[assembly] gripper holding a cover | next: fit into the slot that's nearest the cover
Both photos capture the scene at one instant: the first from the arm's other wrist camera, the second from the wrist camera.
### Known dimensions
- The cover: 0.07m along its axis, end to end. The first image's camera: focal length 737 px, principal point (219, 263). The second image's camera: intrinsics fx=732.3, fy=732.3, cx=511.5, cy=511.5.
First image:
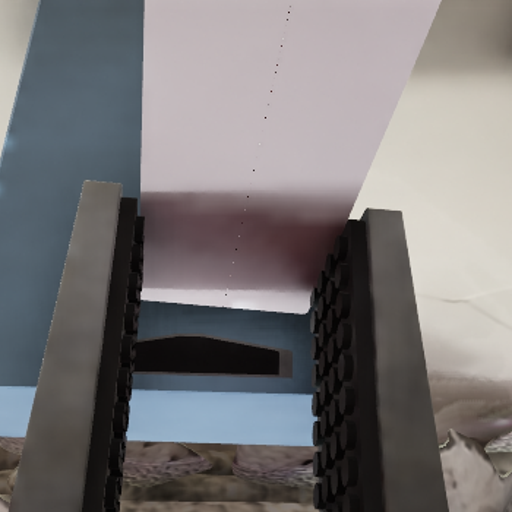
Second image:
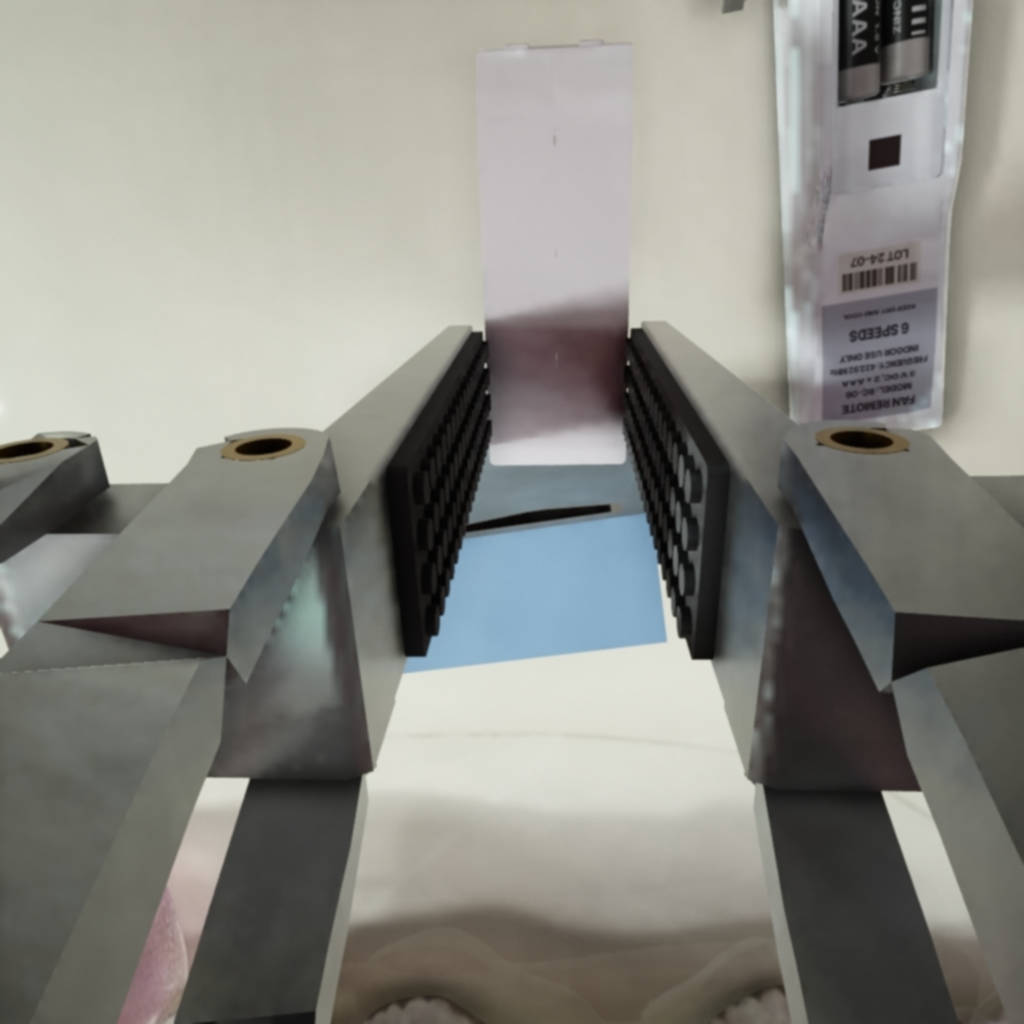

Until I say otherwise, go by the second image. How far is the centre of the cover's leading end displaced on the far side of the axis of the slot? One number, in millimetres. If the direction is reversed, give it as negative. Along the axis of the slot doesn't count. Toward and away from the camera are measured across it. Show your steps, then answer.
The second image: leading end at (557, 463), slot at (535, 516)
The first image: leading end at (223, 301), slot at (189, 354)
Let g be the gap along the axis, d the offset away from the second image's camera, and s the offset to the right in the second image
s ≈ 5.7 mm
In the second image it looks 9.1 mm out along the axis: 0.93 g + 0.36 d - 0.01 s = 9.1
In the first image it looks 6.7 mm out along the axis: 0.4 g + 0.9 d - 0.16 s = 6.7
Solving: g = 7.9 mm, d = 4.9 mm
Answer: 4.9
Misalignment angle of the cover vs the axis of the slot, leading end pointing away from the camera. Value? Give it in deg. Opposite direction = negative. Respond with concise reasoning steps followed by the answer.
If it were straight, the cover would be seen about 73° from end-on
It's seen about 77° from end-on
Its back end leans 77 - 73 = 4° away from the camera, so its leading end points towards the camera
Answer: -4
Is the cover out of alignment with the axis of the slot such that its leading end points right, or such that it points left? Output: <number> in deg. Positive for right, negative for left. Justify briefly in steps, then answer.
Leading end at (557, 463)
50 mm back along its center line: (555, 175)
If it were straight, that would be at (510, 177)
The difference has a component of 45.5 px right
At about 6.01 px/mm, that's 45.5 / 6.01 = 7.6 mm
Its back end leans asin(7.6 / 50) = 9° that way, so its leading end points left
Answer: -9
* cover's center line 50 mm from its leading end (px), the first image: (280, 29)
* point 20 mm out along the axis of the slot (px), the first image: (177, 294)
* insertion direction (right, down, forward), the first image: [0.05, 0.50, 0.86]
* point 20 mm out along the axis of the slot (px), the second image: (517, 412)
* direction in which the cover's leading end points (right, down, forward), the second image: [0.03, 0.96, 0.29]
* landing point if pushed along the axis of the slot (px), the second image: (563, 502)
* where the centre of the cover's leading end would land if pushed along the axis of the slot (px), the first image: (225, 324)
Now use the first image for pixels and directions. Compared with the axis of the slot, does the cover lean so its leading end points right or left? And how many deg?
left, 9°
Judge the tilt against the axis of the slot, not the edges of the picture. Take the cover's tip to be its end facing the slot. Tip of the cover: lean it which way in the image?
Right
